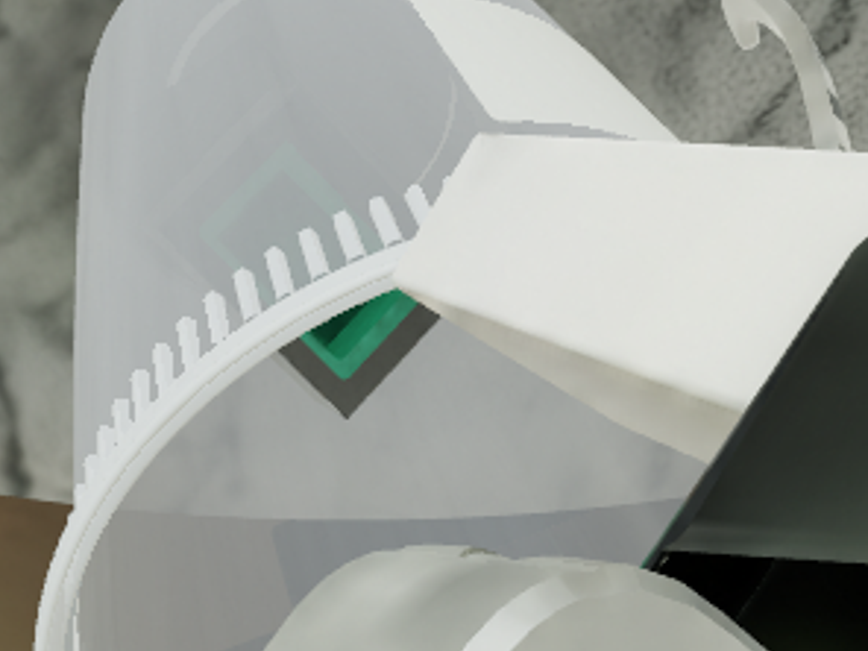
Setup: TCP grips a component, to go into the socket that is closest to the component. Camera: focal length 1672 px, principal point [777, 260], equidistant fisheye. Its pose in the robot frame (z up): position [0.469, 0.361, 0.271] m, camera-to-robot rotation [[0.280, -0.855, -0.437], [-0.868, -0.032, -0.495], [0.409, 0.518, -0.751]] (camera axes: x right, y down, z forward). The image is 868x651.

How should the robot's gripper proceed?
Roll the component 14° clockwise, as seen from its tail end. Shift the component 5.3 mm to the right and 5.1 mm toward the bottom of the picture. Then guide it straight in.
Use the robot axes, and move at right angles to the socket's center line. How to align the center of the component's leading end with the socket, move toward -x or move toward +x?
-x
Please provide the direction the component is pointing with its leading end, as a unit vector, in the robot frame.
[-0.44, -0.02, -0.90]
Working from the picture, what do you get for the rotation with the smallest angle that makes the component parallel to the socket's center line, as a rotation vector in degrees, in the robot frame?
[1, 1, -1]
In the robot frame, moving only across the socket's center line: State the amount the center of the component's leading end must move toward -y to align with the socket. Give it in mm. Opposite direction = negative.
+5.6
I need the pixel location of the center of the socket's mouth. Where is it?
[314, 261]
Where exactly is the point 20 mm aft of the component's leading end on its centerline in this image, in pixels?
[641, 306]
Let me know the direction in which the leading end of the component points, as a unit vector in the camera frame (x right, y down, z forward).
[-0.47, -0.08, 0.88]
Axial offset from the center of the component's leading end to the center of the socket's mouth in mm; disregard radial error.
Hard to tell when looking along the axis: roughly 96 to 122 mm. A side view would settle it.
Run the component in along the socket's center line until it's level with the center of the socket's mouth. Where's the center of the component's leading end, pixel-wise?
[280, 228]
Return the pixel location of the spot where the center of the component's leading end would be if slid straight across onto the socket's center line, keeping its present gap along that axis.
[605, 337]
